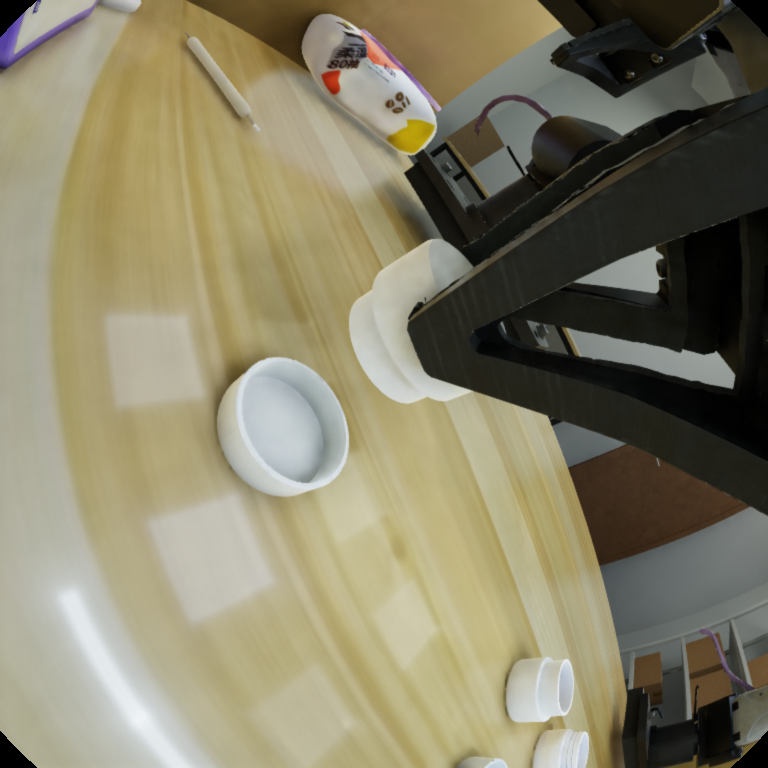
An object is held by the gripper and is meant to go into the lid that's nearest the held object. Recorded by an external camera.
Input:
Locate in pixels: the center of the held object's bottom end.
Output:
(391, 347)

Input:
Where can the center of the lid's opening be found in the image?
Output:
(298, 419)

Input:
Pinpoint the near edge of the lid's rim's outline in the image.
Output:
(253, 448)

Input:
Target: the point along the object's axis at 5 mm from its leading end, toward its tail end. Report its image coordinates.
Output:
(407, 339)

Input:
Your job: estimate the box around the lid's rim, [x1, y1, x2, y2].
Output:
[241, 361, 345, 483]

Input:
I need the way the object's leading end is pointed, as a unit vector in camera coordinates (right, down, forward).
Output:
[-0.74, 0.34, 0.58]

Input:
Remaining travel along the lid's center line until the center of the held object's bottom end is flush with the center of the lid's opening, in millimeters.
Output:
21.4 mm

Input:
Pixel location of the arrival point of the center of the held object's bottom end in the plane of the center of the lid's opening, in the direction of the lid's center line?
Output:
(333, 382)

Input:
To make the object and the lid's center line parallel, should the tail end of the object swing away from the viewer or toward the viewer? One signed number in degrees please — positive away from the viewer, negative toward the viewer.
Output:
4

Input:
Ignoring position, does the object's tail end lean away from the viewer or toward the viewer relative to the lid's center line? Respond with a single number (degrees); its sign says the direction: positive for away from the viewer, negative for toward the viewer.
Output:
-4

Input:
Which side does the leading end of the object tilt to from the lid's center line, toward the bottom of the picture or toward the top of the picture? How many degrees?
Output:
up, 3°

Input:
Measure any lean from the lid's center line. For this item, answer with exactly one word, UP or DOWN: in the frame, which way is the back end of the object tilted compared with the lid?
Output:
DOWN

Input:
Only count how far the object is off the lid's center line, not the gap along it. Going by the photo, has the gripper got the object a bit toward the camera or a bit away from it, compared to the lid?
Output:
A bit away from the camera, 18.6 mm.

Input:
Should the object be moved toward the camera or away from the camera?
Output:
toward the camera
